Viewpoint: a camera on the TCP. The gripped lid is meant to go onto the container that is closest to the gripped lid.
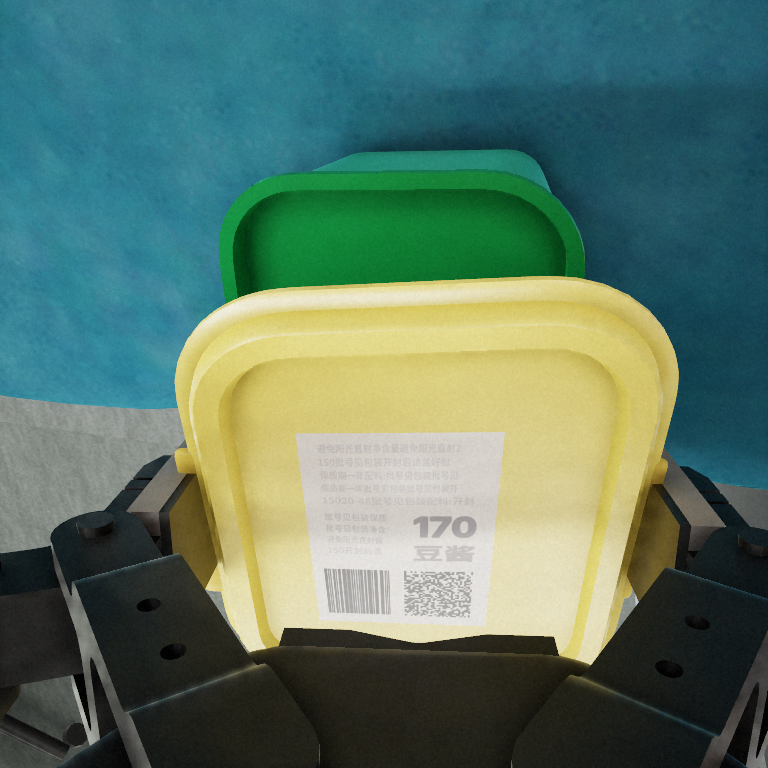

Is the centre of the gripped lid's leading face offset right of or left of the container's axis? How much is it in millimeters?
12 mm right

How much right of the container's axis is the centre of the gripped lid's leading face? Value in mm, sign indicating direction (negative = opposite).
+12

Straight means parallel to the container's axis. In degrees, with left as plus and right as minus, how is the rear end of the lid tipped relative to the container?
-11°

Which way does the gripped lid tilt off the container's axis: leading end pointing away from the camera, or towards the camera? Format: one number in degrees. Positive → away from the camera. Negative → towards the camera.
-2

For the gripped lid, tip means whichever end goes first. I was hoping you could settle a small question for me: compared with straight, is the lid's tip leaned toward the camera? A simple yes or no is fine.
Yes
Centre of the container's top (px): (394, 389)
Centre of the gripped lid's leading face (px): (417, 516)
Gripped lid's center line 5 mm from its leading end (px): (416, 538)
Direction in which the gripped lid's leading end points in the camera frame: [0.05, -0.61, 0.79]
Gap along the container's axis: 34 mm
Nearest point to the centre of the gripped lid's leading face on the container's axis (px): (352, 493)
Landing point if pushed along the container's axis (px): (447, 407)
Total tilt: 11 degrees
